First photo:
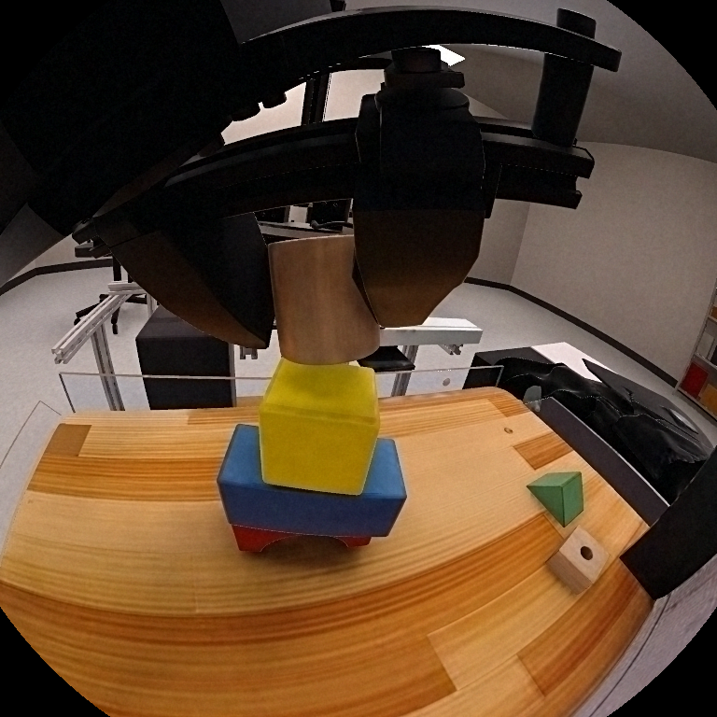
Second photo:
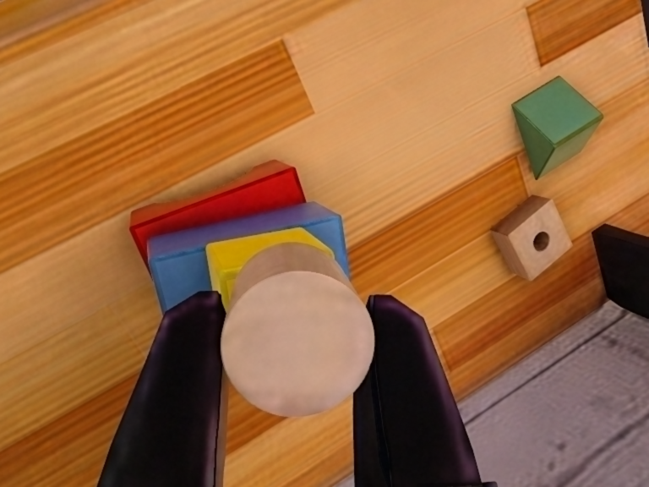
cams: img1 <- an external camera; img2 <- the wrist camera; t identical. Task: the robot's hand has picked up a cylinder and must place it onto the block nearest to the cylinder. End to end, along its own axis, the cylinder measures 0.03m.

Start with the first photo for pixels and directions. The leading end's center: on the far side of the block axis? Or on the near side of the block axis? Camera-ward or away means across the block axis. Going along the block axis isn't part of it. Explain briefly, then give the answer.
The first photo: leading end at [330, 346], block at [324, 383]
The second photo: leading end at [291, 299], block at [285, 314]
Let g be the gap along the axis, d the offset away from the first photo's camera, and s the offset to the right in the first photo
s ≈ 0.3 mm
In the first photo it looks 10.6 mm out along the axis: 0.84 g + 0.54 d = 10.6
In the second photo it looks -2.0 mm out along the axis: 0.45 g - 0.82 d + 0.36 s = -2.0
Solving: g = 8.1 mm, d = 7.0 mm
So: far side
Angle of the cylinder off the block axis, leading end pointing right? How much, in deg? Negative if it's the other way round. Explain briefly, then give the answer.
Leading end at [330, 346]
20 mm back along its center line: [324, 275]
If it were straight, that would be at [339, 277]
The difference has a component of 15.9 px left
At about 3.82 px/mm, that's 15.9 / 3.82 = 4.2 mm
Its tail end leans asin(4.2 / 20) = 12° that way, so its leading end points right
So: +12
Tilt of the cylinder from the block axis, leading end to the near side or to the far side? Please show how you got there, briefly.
If it were straight, the cylinder would be seen about 65° from end-on
It's seen about 71° from end-on
Its tail end leans 71 - 65 = 6° to the far side, so its leading end points to the near side
So: near side
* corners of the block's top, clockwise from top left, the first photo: [281, 353], [375, 366], [382, 423], [256, 406]
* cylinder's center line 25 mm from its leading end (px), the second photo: [297, 337]
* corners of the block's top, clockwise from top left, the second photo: [218, 273], [335, 250], [344, 350], [235, 378]
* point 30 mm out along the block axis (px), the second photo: [323, 368]
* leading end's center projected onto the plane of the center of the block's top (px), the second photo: [282, 288]
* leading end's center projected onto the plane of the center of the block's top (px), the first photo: [326, 371]
